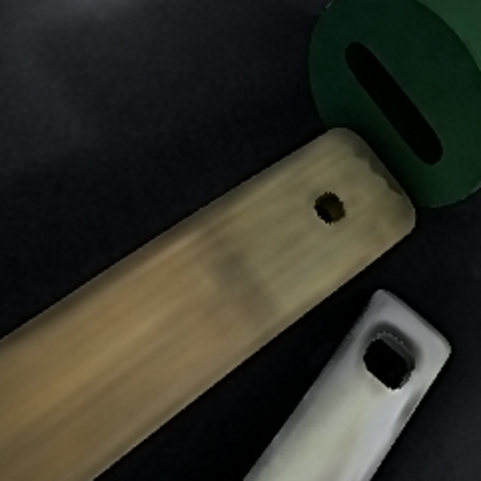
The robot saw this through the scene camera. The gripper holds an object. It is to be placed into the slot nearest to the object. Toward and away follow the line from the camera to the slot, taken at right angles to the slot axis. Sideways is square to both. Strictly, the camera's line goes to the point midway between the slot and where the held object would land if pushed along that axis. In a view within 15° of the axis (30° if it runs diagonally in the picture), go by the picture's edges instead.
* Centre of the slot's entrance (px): (393, 102)
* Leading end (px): (380, 173)
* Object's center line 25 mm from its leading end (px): (297, 233)
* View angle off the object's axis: 49°
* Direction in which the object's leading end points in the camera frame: [0.65, -0.44, 0.63]
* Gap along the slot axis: 1.8 mm
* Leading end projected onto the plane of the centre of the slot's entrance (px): (385, 169)
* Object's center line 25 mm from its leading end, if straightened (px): (295, 233)
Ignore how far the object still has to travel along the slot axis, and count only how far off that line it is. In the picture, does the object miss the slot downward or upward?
It misses downward in the picture.
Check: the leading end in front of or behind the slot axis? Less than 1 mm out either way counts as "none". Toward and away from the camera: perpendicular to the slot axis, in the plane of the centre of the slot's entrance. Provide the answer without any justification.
Behind
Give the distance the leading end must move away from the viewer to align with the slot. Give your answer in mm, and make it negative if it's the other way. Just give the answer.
-13.1
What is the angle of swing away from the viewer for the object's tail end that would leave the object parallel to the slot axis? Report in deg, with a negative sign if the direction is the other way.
2
